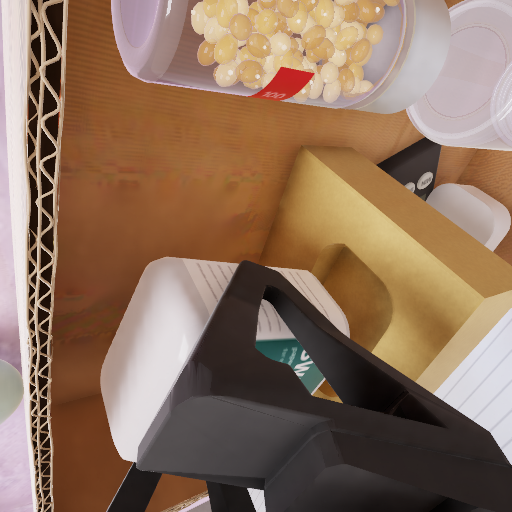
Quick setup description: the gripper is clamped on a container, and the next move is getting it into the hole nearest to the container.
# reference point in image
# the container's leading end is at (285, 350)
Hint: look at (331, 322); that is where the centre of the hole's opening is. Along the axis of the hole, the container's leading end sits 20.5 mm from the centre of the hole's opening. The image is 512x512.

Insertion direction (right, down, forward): [0.83, -0.11, 0.55]
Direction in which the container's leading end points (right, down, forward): [0.77, 0.09, 0.63]

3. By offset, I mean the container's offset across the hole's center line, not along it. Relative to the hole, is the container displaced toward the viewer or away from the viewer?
Away from the viewer

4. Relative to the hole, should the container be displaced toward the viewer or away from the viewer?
Toward the viewer
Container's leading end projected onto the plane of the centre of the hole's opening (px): (324, 338)

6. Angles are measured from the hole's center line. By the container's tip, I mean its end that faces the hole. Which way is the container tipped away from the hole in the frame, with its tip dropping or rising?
dropping

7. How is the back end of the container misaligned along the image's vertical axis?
Tilted up

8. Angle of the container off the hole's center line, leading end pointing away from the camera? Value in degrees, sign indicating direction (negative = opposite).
9
